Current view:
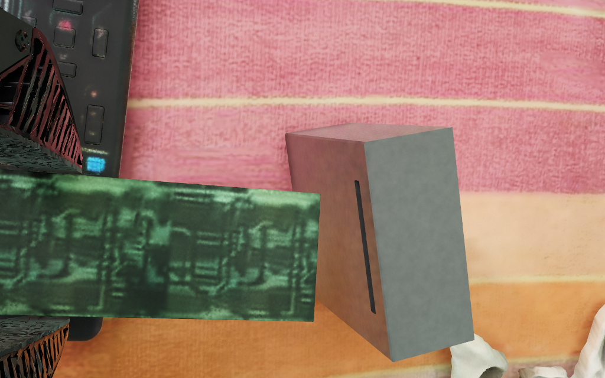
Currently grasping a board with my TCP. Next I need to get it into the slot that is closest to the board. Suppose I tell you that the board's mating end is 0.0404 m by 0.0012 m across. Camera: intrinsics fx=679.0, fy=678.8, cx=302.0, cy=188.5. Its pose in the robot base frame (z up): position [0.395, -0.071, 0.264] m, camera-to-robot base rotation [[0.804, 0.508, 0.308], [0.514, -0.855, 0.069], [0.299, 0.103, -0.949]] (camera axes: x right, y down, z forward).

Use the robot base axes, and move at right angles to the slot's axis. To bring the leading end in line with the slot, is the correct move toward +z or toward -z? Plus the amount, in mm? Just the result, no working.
6 mm +z
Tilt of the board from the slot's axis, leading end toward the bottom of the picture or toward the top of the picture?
Down
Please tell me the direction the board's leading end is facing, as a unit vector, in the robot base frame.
[0.89, 0.45, 0.04]
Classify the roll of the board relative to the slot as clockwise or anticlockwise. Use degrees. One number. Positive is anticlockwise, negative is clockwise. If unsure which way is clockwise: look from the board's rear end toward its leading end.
10
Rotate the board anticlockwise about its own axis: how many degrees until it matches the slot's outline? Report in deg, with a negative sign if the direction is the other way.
-10
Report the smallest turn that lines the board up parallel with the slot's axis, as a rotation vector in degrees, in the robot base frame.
[-1, 2, 14]
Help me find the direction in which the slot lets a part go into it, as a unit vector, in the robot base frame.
[0.76, 0.66, 0.00]
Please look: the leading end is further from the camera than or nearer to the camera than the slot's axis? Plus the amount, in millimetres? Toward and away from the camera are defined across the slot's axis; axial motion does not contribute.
6 mm further
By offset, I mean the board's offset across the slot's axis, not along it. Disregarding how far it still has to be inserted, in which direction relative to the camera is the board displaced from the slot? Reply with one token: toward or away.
away
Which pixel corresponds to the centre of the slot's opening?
[365, 247]
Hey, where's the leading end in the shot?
[316, 257]
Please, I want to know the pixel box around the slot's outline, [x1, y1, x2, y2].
[354, 179, 376, 314]
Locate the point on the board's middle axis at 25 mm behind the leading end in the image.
[239, 253]
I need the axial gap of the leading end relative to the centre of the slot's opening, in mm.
14
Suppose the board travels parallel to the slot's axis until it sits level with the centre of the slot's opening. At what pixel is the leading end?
[358, 248]
